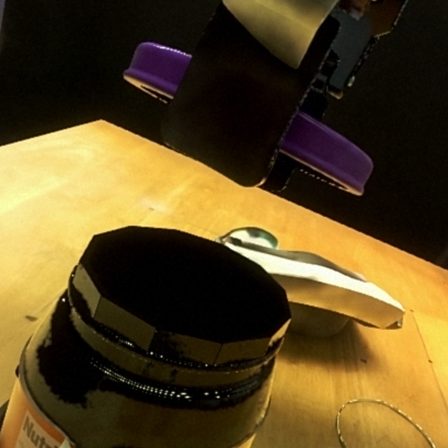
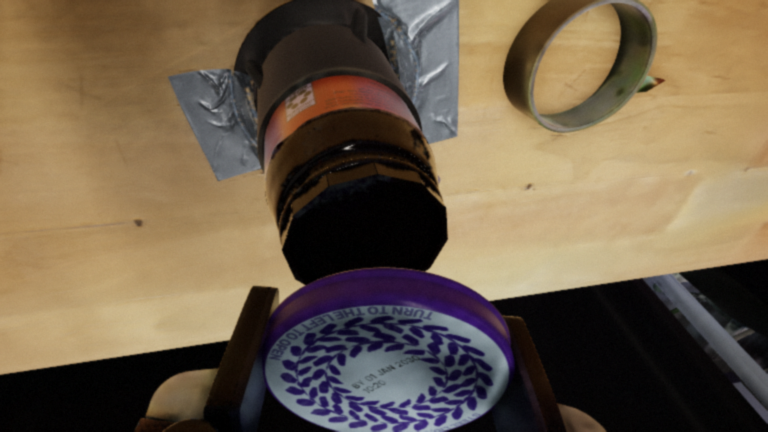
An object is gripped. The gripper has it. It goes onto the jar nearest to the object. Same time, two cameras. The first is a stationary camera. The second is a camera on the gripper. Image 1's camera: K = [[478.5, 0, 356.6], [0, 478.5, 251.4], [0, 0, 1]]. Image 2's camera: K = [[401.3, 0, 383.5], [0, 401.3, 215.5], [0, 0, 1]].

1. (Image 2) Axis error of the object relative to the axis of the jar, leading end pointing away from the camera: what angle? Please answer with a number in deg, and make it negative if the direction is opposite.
5
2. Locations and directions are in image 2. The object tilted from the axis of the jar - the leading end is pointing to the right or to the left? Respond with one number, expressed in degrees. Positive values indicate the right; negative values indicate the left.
13
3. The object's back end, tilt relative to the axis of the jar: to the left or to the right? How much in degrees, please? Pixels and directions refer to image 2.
Left, 13°
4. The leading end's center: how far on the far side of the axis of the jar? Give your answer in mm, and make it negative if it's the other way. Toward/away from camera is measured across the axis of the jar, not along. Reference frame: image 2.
-0.5
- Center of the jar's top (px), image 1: (196, 276)
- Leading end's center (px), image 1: (250, 141)
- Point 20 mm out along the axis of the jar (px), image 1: (220, 216)
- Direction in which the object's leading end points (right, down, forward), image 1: [-0.43, 0.90, 0.07]
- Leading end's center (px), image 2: (386, 351)
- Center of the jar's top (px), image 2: (368, 245)
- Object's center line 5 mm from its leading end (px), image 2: (386, 368)
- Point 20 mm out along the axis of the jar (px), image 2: (380, 288)
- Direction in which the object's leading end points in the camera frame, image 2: [0.02, -0.61, 0.79]
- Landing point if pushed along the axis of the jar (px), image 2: (360, 246)
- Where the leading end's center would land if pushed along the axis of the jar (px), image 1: (198, 272)
